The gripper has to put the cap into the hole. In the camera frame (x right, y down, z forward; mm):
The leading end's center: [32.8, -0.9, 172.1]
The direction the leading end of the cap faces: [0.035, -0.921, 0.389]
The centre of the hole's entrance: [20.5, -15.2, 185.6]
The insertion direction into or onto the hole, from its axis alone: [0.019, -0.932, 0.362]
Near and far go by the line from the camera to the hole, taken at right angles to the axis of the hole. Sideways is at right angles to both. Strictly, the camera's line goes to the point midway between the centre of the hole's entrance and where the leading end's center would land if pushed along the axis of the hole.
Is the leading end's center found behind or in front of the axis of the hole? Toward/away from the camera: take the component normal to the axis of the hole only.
in front

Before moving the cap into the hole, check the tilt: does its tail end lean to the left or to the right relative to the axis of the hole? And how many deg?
left, 1°

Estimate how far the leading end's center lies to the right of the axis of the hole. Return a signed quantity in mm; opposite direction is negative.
13.6

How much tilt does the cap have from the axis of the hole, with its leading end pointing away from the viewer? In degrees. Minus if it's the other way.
2
